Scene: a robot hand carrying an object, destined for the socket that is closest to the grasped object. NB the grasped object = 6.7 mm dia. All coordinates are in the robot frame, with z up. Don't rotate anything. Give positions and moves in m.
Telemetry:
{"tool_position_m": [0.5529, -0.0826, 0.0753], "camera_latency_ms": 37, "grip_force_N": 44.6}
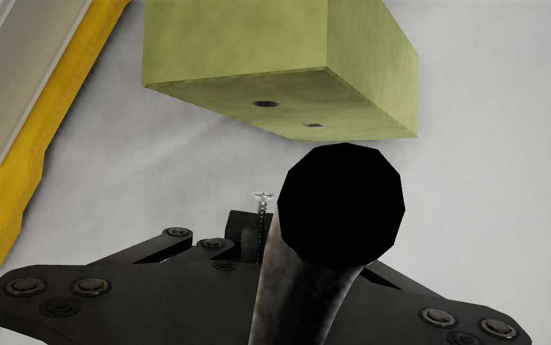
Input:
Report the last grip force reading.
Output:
44.6 N
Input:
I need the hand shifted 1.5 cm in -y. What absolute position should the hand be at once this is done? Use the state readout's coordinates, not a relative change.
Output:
[0.5529, -0.0976, 0.0753]
